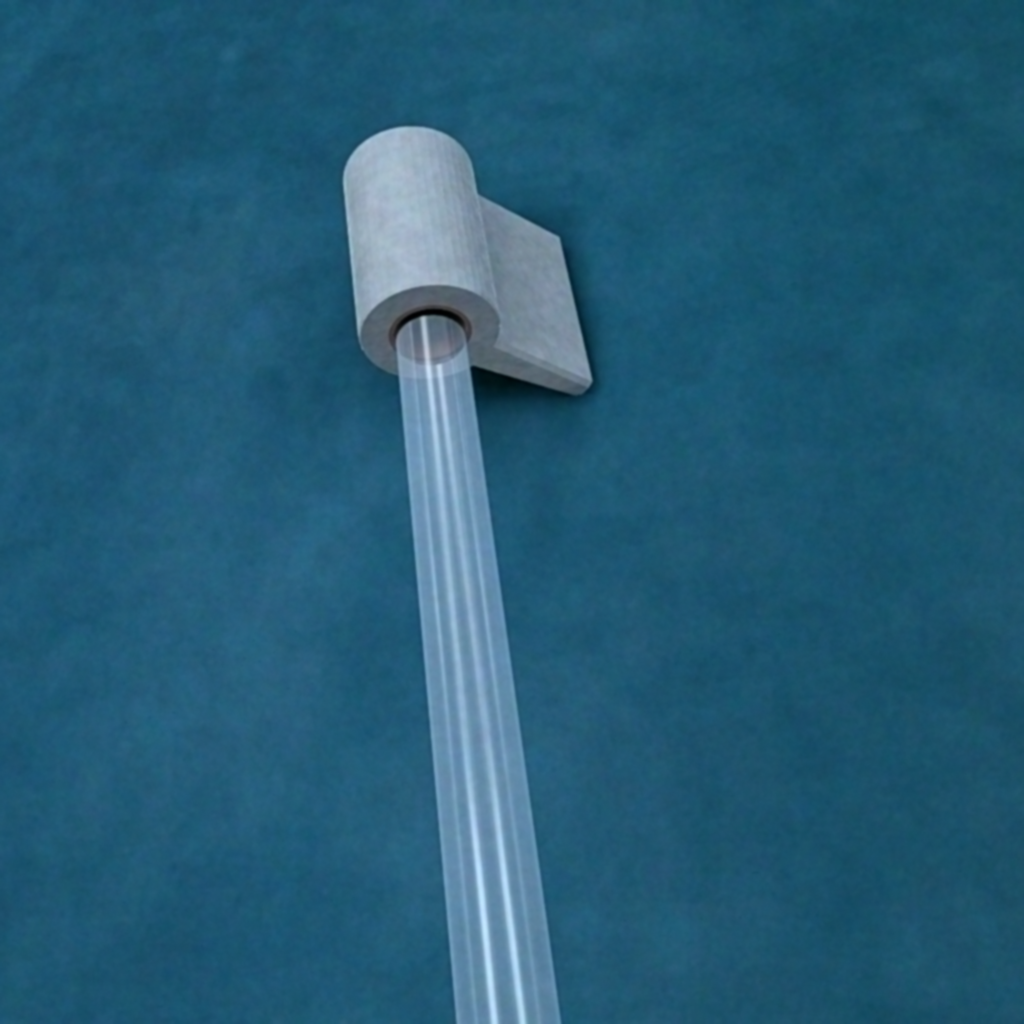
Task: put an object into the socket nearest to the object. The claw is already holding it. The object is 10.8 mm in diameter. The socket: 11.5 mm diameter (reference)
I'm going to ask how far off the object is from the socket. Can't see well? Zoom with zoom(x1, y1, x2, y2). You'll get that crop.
zoom(210, 230, 580, 600)
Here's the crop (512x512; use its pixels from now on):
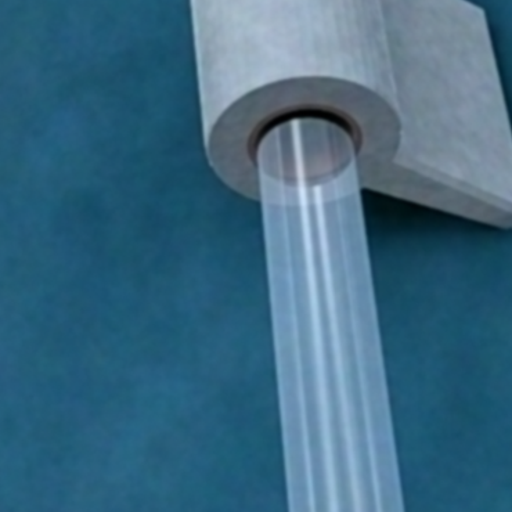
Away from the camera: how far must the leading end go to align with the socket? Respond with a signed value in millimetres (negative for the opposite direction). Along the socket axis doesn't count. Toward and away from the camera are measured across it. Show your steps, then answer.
Leading end at (305, 153), socket at (305, 143)
Gap along the axis ≈ 0.5 mm
Pushed straight in, it lands at (305, 150)
Its miss has a component of 6.6 px farther from the camera
Scale that way ≈ 5.85 px/mm
Offset = 6.6 / 5.85 = 1.1 mm
Final answer: -1.1
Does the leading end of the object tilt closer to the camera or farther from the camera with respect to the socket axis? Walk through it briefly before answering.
If it were straight, the object would be seen about 49° from end-on
It's seen about 45° from end-on
Its tail end leans 49 - 45 = 4° closer to the camera, so its leading end points farther from the camera
Final answer: farther
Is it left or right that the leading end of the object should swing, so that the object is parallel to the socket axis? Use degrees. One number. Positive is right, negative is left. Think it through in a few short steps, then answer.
Leading end at (305, 153)
30 mm back along its center line: (329, 361)
If it were straight, that would be at (336, 374)
The difference has a component of 5.3 px left
At about 9.74 px/mm, that's 5.3 / 9.74 = 0.5 mm
Its tail end leans asin(0.5 / 30) = 1° that way, so its leading end points right
Final answer: -1
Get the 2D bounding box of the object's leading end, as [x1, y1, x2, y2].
[257, 118, 353, 187]
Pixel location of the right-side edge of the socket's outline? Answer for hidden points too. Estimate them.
(355, 137)
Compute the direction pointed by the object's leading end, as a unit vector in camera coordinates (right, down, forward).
[-0.12, -0.80, 0.59]
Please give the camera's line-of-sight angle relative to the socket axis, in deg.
49
